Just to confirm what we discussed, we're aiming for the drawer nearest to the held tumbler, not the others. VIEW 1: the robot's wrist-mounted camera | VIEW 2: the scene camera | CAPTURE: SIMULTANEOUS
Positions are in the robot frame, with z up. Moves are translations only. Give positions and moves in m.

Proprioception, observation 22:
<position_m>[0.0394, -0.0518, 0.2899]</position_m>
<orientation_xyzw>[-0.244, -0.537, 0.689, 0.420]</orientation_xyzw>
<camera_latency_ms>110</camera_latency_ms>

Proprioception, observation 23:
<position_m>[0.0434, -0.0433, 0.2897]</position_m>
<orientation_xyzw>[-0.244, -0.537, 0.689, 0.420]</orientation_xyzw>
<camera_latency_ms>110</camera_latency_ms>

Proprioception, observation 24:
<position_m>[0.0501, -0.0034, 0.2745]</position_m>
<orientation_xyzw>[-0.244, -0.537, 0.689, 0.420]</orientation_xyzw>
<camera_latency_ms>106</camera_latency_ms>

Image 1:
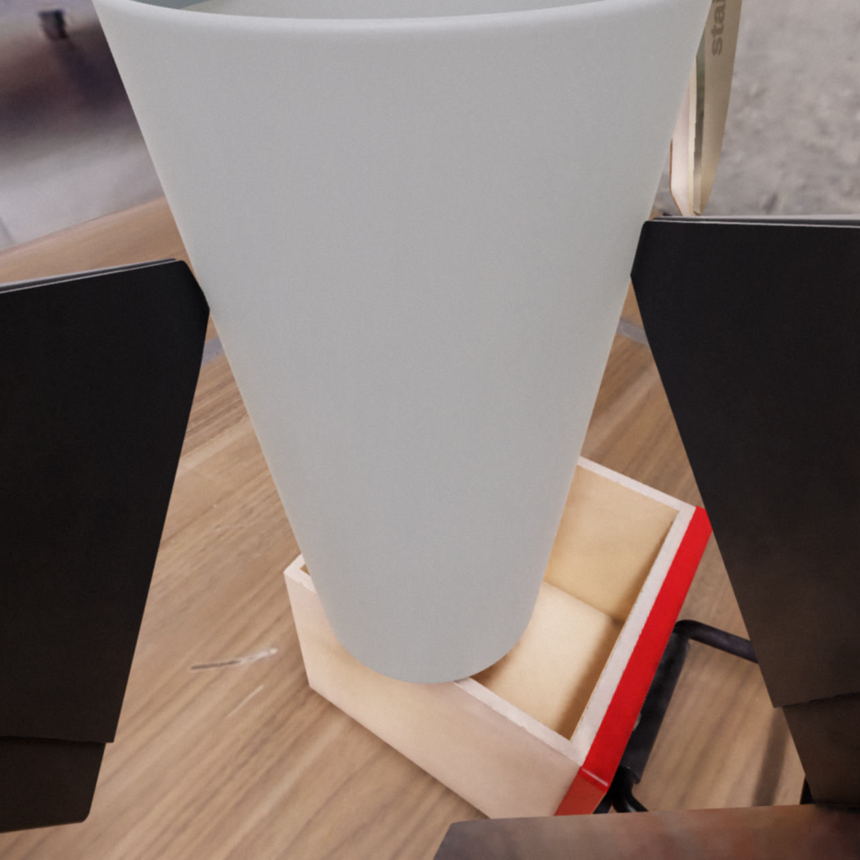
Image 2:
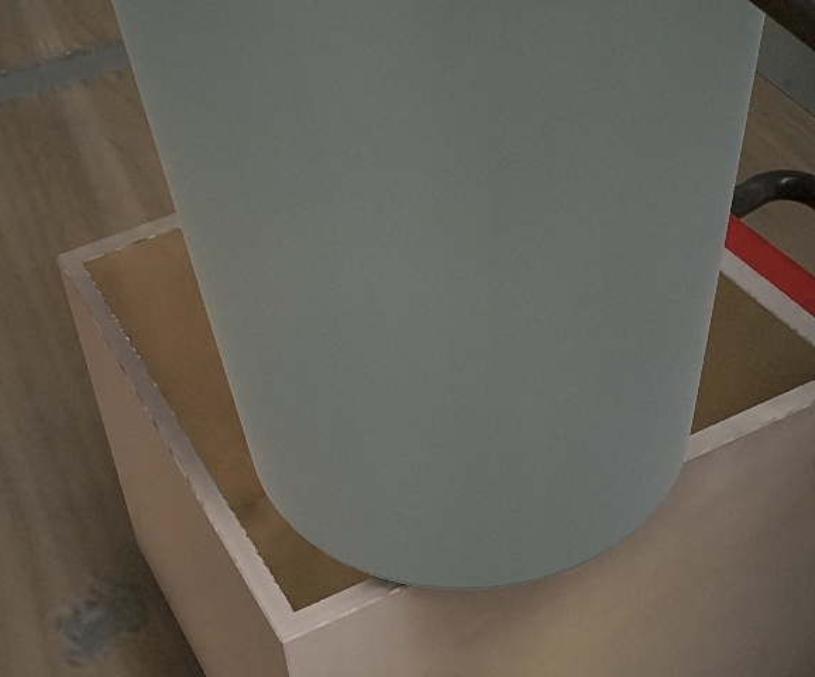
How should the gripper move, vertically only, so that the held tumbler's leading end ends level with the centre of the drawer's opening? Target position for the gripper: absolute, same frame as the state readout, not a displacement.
[0.0501, -0.0034, 0.2706]
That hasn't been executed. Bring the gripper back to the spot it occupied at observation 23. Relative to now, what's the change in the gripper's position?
[-0.0067, -0.0399, 0.0152]
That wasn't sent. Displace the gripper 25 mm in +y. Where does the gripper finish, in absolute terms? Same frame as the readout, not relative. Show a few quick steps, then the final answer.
Now at [0.0501, -0.0034, 0.2745]
Move by [0.0000, 0.0250, 0.0000]
x: 0.0501 + 0.0000 = 0.0501
y: -0.0034 + 0.0250 = 0.0216
z: 0.2745 + 0.0000 = 0.2745
Answer: [0.0501, 0.0216, 0.2745]
